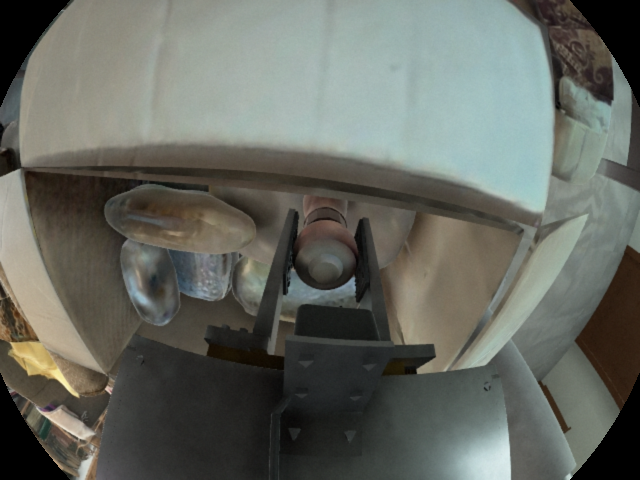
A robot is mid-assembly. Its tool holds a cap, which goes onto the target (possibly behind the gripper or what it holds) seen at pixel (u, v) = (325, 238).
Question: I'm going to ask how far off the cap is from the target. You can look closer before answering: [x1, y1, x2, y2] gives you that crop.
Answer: [260, 190, 370, 300]
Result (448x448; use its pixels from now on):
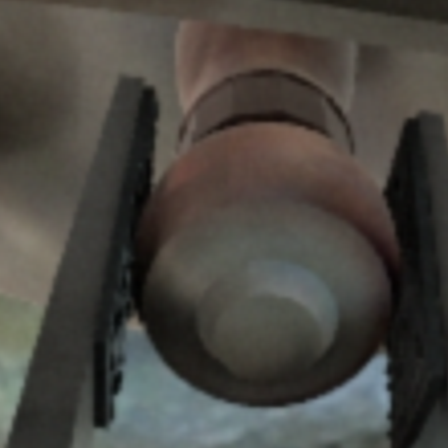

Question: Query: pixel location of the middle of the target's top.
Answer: (264, 197)

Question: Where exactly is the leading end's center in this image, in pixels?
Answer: (265, 231)

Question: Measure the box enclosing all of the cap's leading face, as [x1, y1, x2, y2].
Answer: [146, 121, 384, 330]

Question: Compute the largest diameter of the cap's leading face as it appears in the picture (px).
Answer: 239 px

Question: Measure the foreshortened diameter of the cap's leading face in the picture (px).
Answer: 209 px

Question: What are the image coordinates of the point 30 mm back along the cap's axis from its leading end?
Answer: (267, 338)

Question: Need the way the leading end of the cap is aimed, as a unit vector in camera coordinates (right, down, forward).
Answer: [0.01, -0.46, 0.89]

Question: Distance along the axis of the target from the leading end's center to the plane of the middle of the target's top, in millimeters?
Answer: 23.8 mm

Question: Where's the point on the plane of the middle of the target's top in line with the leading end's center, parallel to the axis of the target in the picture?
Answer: (266, 171)

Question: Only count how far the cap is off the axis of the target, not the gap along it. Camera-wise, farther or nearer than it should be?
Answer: Nearer

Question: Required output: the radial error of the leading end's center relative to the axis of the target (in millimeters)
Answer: 5.2 mm
